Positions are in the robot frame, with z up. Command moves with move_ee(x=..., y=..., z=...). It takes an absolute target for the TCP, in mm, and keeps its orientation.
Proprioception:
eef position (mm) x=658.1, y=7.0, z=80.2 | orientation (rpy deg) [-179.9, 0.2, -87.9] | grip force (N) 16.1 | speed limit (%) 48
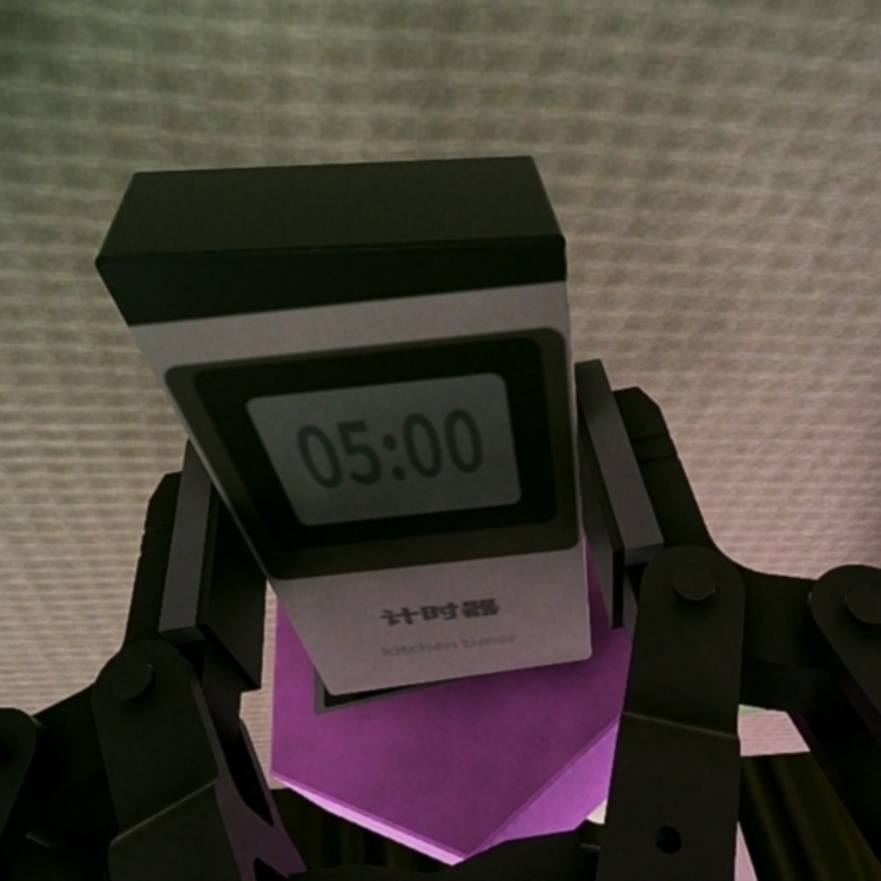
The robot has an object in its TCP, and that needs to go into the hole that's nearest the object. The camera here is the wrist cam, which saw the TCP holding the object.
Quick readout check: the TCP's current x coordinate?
658.1 mm
